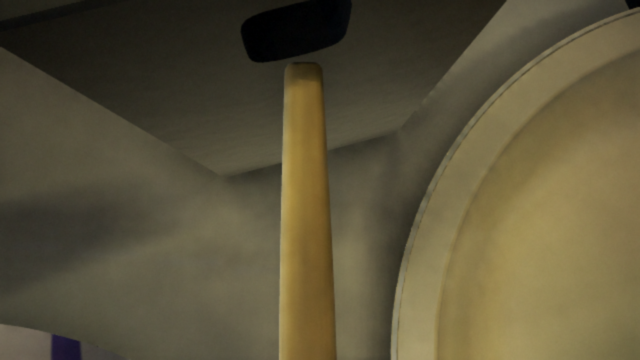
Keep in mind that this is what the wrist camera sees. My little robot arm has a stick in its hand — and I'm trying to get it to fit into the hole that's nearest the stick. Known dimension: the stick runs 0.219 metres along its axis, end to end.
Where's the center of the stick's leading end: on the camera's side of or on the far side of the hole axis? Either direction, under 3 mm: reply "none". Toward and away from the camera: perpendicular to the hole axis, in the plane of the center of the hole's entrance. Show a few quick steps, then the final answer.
Leading end at (303, 71), hole at (297, 32)
Gap along the axis ≈ 3.7 mm
Pushed straight in, it lands at (292, 32)
Its miss has a component of 1.0 px towards the camera
Scale that way ≈ 4.8 px/mm
Offset = 1.0 / 4.8 = 0.2 mm
Final answer: none

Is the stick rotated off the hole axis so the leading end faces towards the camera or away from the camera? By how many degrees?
2 degrees away

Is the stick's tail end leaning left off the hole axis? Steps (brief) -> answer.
Leading end at (303, 71)
10 mm back along its center line: (305, 184)
If it were straight, that would be at (333, 180)
The difference has a component of 28.0 px left
At about 11.62 px/mm, that's 28.0 / 11.62 = 2.4 mm
Its tail end leans asin(2.4 / 10) = 14° that way, so its leading end points right
Final answer: Yes

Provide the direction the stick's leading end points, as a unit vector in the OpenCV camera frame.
[-0.02, -0.99, 0.12]

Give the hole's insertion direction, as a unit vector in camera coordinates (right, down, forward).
[-0.26, -0.96, 0.10]

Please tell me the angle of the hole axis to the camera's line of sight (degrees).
66
